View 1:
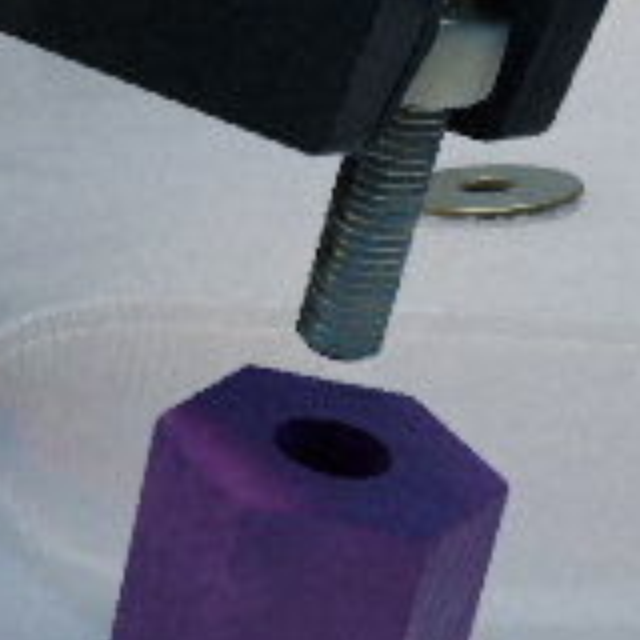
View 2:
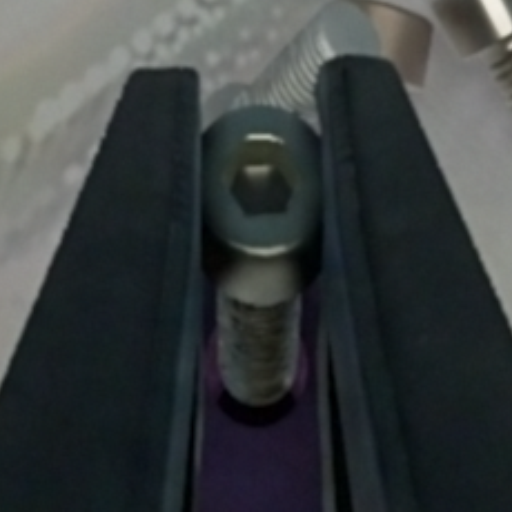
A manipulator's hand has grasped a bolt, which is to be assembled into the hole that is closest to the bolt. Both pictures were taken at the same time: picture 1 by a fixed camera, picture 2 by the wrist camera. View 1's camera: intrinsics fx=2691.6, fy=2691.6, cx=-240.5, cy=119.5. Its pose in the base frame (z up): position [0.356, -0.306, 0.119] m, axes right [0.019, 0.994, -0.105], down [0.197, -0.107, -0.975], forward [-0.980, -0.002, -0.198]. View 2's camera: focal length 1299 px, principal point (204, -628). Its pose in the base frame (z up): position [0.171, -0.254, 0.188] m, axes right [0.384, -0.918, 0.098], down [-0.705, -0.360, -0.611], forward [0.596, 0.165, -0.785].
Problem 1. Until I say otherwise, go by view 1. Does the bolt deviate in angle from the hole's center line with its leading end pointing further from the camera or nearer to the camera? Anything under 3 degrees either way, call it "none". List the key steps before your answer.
Leading end at (336, 343)
10 mm back along its center line: (371, 218)
If it were straight, that would be at (367, 212)
The difference has a component of 4.3 px nearer to the camera
At about 5.71 px/mm, that's 4.3 / 5.71 = 0.8 mm
Its tail end leans asin(0.8 / 10) = 5° that way, so its leading end points further from the camera
=> further
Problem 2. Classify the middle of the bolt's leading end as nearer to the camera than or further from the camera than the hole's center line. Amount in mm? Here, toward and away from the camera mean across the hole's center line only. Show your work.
View 1: leading end at (336, 343), hole at (332, 447)
View 2: leading end at (257, 362), hole at (255, 364)
Let g be the gap along the axis, d the offset away from view 1's camera, and s the offset to the right in view 1
s ≈ -1.4 mm
In view 1 it looks 7.0 mm out along the axis: 0.89 g + 0.46 d = 7.0
In view 2 it looks 0.1 mm out along the axis: 0.28 g - 0.74 d + 0.62 s = 0.1
Solving: g = 7.1 mm, d = 1.4 mm
=> further, 1.4 mm
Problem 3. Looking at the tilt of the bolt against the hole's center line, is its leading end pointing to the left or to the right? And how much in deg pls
left, 2 degrees
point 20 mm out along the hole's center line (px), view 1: (394, 186)
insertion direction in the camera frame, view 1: [-0.12, 0.91, 0.39]
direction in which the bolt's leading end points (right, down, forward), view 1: [-0.14, 0.88, 0.46]
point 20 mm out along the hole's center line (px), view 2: (253, 266)
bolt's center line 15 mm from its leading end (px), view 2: (259, 266)
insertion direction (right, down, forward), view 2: [0.03, 0.81, 0.59]
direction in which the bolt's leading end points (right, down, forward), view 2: [0.01, 0.85, 0.52]
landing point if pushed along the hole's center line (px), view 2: (258, 394)
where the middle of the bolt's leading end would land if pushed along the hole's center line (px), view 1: (315, 433)
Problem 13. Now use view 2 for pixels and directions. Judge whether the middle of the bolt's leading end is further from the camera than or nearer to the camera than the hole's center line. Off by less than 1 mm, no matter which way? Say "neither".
nearer
